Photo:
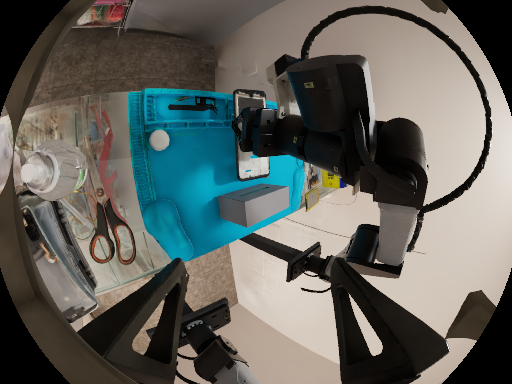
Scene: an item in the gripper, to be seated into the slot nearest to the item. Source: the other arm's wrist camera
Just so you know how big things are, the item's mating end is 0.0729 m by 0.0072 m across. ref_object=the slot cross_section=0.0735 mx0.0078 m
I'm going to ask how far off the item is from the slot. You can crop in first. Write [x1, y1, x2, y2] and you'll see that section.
[150, 50, 320, 220]
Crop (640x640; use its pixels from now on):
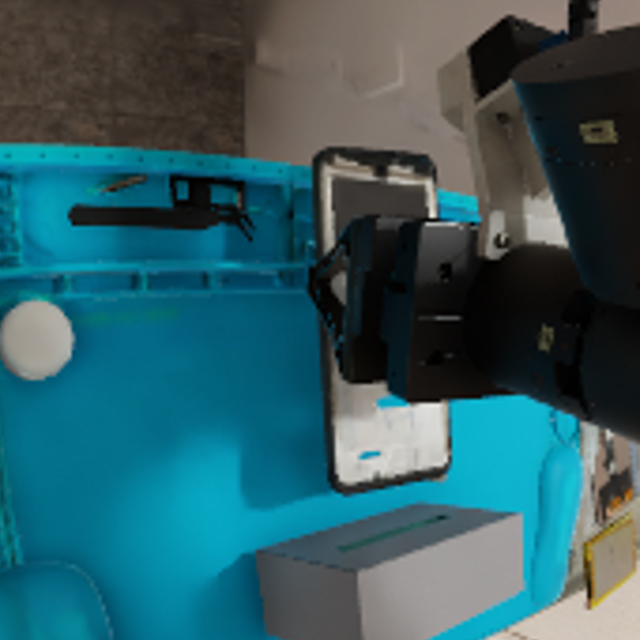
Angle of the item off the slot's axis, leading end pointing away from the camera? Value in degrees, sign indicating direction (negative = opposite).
1
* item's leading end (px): [394, 485]
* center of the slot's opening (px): [397, 531]
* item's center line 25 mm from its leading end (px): [390, 435]
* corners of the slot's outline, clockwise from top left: [339, 547], [437, 516], [448, 517], [350, 549]
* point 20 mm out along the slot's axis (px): [394, 493]
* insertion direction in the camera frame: [0.07, 0.97, 0.24]
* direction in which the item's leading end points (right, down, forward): [0.07, 0.97, 0.25]
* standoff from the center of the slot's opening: 0.0253 m
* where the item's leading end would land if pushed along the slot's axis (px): [397, 535]
